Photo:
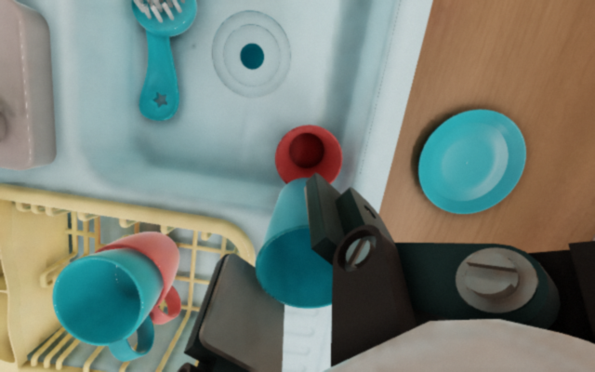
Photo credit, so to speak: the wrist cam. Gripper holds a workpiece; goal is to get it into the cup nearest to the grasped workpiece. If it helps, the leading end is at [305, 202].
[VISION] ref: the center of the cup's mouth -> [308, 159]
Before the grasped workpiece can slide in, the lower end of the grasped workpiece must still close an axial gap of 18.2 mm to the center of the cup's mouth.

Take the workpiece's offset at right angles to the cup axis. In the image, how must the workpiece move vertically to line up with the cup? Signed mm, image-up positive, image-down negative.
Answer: +22 mm
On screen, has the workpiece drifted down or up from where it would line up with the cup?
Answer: Down
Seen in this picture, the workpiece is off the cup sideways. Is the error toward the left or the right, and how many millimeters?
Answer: Toward the left, 2 mm
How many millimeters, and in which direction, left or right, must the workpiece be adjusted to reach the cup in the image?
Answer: 2 mm, right
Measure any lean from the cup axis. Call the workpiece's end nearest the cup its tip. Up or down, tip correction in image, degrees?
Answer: Down 12°
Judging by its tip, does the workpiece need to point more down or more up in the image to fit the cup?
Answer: down
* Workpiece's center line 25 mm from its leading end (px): [307, 227]
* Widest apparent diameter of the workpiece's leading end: 55 px
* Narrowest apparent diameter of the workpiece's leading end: 48 px
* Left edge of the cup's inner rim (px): [276, 159]
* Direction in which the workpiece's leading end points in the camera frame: [0.00, -0.43, 0.90]
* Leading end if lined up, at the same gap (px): [309, 164]
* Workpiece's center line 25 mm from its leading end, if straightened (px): [306, 218]
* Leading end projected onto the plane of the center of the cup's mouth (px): [304, 193]
